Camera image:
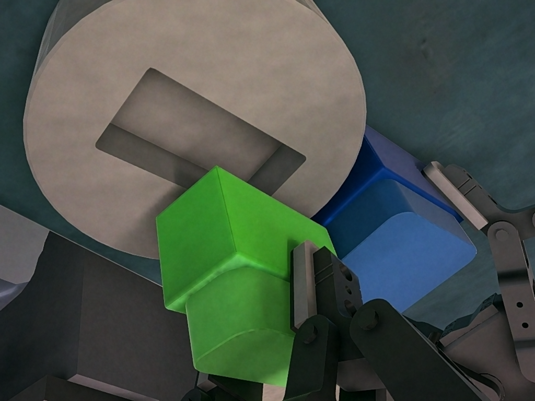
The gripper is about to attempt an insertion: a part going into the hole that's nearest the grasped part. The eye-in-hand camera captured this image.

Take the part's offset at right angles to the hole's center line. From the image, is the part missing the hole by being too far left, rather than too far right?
No
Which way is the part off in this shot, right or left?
It's off to the right.
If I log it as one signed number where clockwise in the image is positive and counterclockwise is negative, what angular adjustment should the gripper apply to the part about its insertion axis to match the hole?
-6°
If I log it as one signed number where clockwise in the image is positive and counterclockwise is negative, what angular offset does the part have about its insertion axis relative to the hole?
6°
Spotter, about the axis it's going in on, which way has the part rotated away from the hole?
Clockwise
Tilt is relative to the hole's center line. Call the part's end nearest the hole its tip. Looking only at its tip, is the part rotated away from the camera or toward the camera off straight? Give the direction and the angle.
Toward the camera, 6°
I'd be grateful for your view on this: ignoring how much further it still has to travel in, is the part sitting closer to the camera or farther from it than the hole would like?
farther
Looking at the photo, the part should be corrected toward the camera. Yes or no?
Yes
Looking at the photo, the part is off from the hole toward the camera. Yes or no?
No
